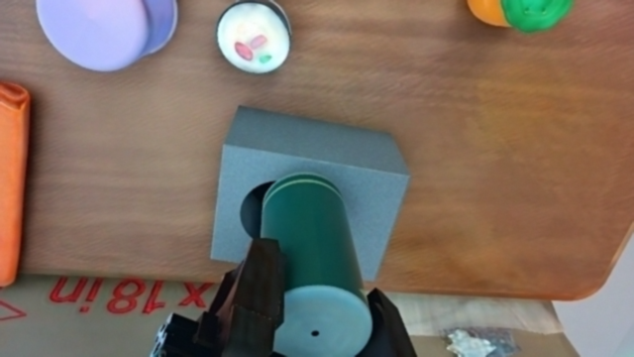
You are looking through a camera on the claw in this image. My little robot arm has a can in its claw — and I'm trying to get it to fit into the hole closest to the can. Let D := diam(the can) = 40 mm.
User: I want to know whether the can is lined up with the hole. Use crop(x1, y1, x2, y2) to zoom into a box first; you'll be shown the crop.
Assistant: crop(160, 87, 430, 357)
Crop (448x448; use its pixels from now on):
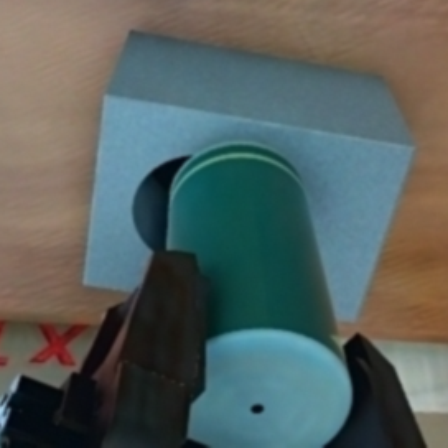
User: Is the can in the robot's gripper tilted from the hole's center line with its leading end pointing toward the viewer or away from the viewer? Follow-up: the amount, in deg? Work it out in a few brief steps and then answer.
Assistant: If it were straight, the can would be seen about 32° from end-on
It's seen about 33° from end-on
Its back end leans 33 - 32 = 1° away from the viewer, so its leading end points toward the viewer
=> toward, 1°
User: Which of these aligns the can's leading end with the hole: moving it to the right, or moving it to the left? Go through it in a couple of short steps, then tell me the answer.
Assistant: Leading end at (237, 198), hole at (199, 213)
Gap along the axis ≈ 2.2 mm
Pushed straight in, it lands at (237, 194)
Its miss has a component of 37.4 px to the right
Scale that way ≈ 3.33 px/mm
Offset = 37.4 / 3.33 = 11.2 mm
=> left
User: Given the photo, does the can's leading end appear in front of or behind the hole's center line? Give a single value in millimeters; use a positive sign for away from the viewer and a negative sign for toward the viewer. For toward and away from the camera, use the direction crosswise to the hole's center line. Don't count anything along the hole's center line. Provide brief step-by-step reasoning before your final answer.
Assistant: Leading end at (237, 198), hole at (199, 213)
Gap along the axis ≈ 2.2 mm
Pushed straight in, it lands at (237, 194)
Its miss has a component of 20.3 px toward the viewer
Scale that way ≈ 2.81 px/mm
Offset = 20.3 / 2.81 = 7.2 mm
=> -7.2
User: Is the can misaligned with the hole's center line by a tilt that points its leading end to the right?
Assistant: no
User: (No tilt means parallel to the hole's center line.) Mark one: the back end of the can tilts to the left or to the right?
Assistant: right
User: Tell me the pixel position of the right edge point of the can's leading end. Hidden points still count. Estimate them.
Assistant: (304, 199)
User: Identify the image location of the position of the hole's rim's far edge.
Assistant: (198, 267)
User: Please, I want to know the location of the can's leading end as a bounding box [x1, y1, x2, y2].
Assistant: [169, 139, 304, 252]
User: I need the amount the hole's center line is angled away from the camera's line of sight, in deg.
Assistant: 33°
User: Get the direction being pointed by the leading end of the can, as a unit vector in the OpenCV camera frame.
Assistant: [-0.07, -0.49, 0.87]
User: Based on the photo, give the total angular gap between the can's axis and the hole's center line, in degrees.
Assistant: 3°
